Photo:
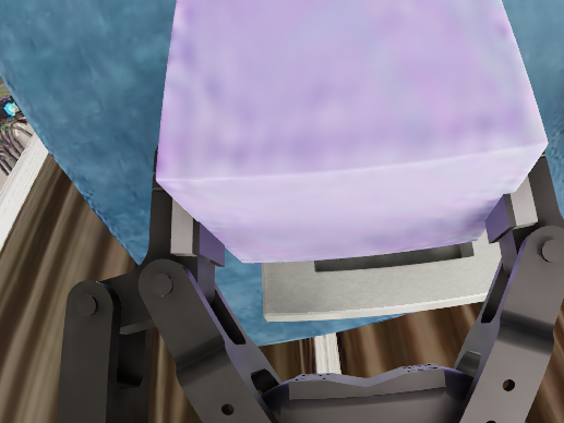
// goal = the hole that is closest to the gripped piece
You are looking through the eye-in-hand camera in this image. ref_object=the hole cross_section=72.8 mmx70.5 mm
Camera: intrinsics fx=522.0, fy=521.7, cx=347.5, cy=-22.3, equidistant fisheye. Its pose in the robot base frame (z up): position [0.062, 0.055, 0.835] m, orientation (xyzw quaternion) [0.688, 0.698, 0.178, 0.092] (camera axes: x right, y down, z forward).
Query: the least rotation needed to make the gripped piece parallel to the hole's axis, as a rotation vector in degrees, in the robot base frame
[-3, 0, -7]
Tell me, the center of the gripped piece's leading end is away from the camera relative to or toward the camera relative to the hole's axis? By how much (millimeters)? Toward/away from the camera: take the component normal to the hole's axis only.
toward, 20.8 mm
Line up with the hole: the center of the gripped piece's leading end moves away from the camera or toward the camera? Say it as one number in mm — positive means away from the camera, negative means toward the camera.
20.8
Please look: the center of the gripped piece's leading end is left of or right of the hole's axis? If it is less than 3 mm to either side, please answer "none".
left
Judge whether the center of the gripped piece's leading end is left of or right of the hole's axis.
left
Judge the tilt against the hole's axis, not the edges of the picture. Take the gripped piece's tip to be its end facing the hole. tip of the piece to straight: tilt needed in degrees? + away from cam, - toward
-3°
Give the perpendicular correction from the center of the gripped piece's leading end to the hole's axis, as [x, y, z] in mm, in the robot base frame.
[-4.8, 25.7, -10.0]
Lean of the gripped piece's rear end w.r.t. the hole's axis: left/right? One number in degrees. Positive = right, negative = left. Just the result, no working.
-7
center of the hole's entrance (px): [387, 194]
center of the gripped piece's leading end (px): [350, 154]
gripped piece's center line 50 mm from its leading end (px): [342, 73]
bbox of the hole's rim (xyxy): [306, 124, 474, 272]
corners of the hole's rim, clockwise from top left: [306, 131], [448, 124], [474, 256], [314, 272]
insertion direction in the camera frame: [-0.08, 0.67, 0.73]
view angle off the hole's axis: 21 deg
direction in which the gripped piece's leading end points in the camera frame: [0.05, 0.67, 0.74]
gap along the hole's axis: 79.2 mm
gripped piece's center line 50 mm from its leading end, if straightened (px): [369, 72]
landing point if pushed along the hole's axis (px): [335, 220]
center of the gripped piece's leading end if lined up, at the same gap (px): [422, 119]
